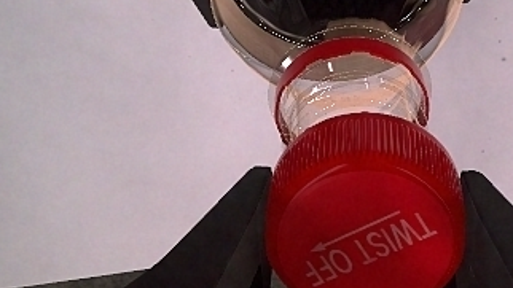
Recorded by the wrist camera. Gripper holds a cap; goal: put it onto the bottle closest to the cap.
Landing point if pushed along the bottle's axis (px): (357, 124)
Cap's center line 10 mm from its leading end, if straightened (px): (371, 242)
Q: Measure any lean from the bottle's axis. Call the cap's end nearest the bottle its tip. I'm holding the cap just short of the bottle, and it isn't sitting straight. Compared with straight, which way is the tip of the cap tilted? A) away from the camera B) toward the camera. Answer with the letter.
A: A
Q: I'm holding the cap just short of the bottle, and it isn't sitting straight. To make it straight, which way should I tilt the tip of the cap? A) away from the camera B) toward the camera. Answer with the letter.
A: B
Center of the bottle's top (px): (357, 154)
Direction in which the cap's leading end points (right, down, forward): [-0.01, -0.39, 0.92]
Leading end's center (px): (365, 193)
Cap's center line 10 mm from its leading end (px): (365, 233)
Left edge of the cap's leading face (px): (271, 200)
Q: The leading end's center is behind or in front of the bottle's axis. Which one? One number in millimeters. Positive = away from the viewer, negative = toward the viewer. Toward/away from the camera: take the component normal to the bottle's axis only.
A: -7
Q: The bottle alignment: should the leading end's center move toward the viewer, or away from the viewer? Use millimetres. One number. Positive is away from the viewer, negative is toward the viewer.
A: 7
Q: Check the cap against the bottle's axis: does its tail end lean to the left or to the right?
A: Left
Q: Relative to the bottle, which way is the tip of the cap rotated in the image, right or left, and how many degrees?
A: Right, 4.3 degrees
